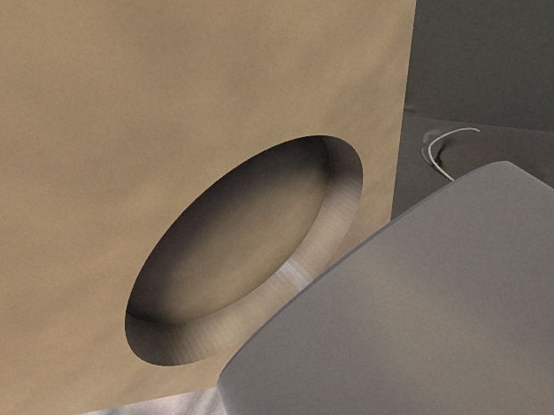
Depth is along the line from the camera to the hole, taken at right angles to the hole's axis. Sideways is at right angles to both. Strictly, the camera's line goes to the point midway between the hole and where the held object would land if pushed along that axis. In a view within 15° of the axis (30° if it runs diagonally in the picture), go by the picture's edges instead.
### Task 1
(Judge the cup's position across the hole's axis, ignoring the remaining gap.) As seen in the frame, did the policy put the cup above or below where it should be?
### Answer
Above
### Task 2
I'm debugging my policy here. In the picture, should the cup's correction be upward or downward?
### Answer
Downward
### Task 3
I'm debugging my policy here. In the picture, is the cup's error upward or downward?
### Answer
Upward
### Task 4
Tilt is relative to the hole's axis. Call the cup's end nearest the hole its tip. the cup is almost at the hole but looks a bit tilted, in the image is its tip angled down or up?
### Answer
its tip is angled up.
